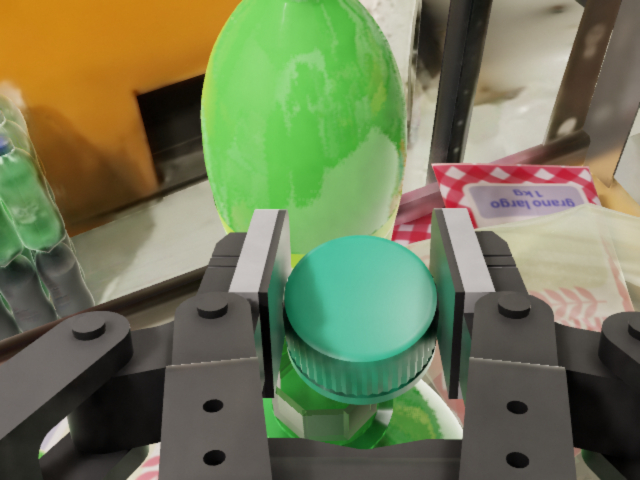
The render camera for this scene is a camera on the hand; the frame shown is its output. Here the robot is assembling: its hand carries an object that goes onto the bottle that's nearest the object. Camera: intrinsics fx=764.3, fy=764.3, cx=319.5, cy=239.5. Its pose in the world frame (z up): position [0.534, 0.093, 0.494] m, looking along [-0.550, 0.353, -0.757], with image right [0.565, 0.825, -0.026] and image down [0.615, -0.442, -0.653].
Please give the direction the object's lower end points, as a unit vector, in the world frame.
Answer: [-0.03, 0.05, -1.00]

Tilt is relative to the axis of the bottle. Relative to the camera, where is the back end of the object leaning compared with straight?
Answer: Toward the camera

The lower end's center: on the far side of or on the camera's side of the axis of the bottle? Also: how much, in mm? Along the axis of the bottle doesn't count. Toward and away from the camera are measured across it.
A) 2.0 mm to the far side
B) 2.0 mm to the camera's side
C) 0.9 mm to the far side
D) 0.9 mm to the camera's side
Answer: B

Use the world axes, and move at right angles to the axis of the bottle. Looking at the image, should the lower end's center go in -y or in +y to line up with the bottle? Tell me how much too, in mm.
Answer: -y, 5.6 mm

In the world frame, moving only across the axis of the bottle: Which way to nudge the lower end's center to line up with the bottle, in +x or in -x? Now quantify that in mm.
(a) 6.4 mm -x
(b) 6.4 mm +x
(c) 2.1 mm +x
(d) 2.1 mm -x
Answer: a

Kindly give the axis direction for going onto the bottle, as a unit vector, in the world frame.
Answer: [0.00, 0.00, -1.00]

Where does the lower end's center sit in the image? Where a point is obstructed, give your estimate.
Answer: (360, 336)

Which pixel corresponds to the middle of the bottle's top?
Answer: (323, 366)

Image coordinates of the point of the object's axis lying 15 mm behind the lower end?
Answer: (360, 296)

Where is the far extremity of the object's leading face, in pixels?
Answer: (359, 275)

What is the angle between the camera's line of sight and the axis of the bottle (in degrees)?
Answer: 31°

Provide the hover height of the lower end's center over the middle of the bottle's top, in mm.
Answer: 15.3 mm

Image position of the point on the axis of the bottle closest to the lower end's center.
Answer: (321, 328)

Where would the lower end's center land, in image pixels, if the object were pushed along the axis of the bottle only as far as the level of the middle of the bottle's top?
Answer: (359, 374)
